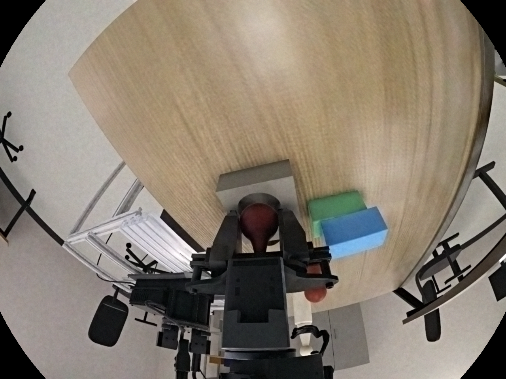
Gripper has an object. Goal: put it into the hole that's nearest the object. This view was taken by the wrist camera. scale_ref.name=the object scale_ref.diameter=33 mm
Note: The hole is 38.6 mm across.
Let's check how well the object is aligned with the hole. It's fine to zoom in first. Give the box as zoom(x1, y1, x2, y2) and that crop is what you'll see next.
zoom(210, 170, 310, 270)
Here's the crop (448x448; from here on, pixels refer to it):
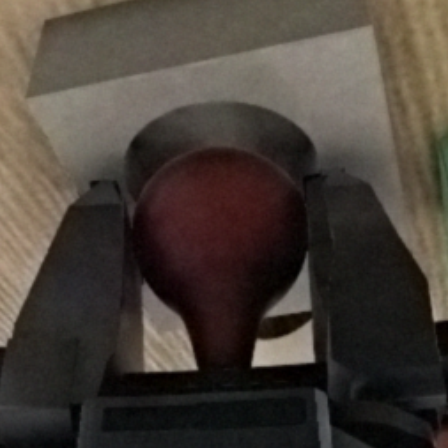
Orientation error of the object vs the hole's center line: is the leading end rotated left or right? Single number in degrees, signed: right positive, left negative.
-1.1
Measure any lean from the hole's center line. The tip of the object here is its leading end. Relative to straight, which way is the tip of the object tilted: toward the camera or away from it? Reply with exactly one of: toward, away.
away
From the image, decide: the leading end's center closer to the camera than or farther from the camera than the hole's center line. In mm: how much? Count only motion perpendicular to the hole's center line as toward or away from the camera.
Farther, 1.8 mm
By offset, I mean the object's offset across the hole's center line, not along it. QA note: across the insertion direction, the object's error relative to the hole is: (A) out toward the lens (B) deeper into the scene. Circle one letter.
B
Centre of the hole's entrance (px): (221, 174)
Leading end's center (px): (219, 199)
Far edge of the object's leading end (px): (219, 249)
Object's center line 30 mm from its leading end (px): (223, 323)
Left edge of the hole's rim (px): (123, 174)
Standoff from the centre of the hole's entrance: 4.9 mm
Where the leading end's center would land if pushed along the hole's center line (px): (219, 180)
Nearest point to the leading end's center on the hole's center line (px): (221, 193)
